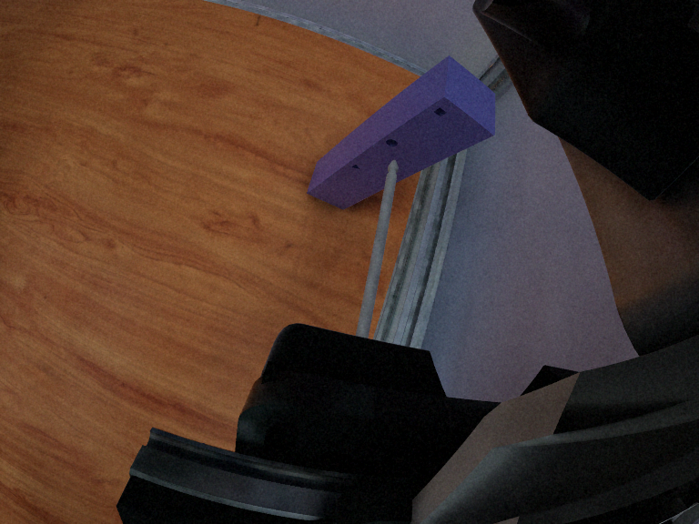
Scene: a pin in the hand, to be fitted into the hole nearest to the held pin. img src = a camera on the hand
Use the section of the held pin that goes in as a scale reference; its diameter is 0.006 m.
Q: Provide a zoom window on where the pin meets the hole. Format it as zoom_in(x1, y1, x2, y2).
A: zoom_in(370, 100, 490, 220)
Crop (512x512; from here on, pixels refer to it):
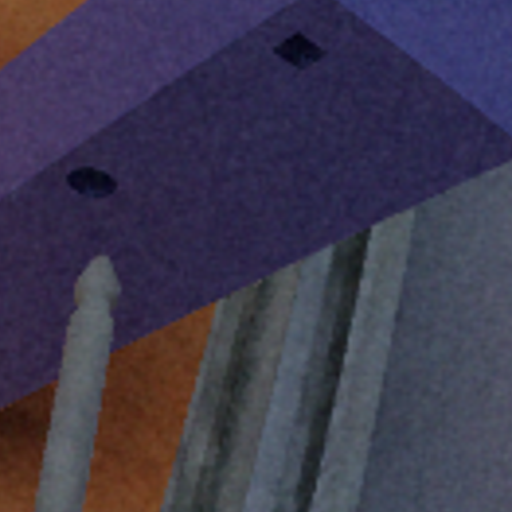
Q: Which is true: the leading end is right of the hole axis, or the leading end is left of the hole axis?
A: right
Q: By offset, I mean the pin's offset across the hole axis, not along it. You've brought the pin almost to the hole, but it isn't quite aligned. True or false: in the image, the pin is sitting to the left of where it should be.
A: False
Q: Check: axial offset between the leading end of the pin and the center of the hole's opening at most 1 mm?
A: no
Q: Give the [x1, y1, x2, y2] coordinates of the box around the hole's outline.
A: [67, 167, 116, 197]
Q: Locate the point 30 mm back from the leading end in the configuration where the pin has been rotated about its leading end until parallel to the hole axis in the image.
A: (61, 446)
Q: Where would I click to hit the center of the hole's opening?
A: (91, 182)
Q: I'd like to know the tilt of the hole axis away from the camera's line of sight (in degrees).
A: 54.3°
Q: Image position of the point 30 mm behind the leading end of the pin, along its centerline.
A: (72, 430)
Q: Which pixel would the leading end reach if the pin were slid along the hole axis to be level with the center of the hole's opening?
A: (125, 154)
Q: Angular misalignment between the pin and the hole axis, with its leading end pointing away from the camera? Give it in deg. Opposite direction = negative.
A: 8.8
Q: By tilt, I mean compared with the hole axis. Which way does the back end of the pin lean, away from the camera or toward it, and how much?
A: Toward the camera, 8.8 degrees.
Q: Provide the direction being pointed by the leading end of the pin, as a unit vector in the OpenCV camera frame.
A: [0.20, -0.89, 0.41]
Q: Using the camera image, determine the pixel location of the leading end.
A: (102, 259)
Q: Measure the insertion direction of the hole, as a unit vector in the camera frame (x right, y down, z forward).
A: [0.23, -0.94, 0.26]
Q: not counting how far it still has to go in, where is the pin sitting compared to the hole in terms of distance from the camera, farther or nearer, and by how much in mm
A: nearer, 9.0 mm
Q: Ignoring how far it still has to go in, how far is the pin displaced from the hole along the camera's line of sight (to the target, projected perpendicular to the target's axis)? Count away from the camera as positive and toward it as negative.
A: -9.0 mm
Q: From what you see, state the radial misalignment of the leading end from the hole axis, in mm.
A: 9.8 mm
